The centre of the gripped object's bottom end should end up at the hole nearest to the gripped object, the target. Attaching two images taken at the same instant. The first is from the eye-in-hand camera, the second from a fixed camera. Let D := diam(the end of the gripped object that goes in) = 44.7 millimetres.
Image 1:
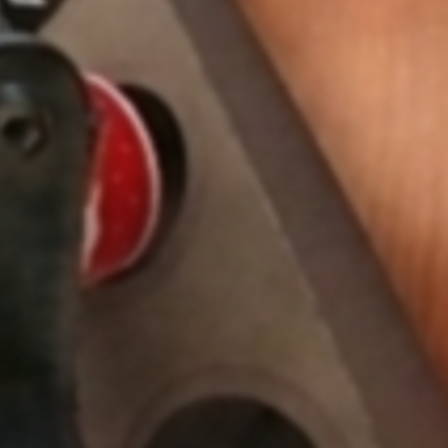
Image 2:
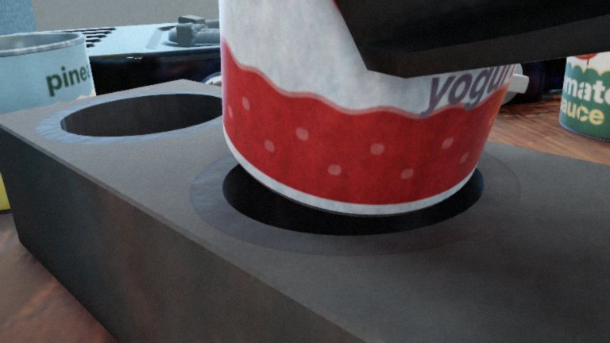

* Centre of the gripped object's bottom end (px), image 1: (79, 174)
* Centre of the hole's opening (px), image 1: (106, 183)
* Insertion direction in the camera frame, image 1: [0.71, 0.28, 0.65]
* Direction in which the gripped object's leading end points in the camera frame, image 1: [0.65, -0.07, 0.75]
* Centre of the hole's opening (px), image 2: (350, 175)
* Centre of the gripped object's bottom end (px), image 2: (349, 129)
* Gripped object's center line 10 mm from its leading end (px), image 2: (358, 80)
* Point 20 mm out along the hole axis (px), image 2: (348, 63)
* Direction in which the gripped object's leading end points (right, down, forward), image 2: [-0.08, 0.75, 0.65]
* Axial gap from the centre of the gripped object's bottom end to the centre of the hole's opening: 8 mm
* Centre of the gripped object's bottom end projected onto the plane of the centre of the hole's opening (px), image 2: (350, 174)
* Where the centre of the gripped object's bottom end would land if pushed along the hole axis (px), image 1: (107, 181)
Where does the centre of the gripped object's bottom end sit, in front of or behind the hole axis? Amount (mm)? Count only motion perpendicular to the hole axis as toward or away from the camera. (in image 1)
0 mm
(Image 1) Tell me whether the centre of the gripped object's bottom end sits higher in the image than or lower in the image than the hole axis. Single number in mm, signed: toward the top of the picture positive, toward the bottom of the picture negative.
1
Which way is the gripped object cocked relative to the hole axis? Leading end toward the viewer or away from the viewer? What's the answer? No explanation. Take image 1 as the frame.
Away
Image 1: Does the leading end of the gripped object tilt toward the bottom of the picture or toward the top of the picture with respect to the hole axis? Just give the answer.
Up
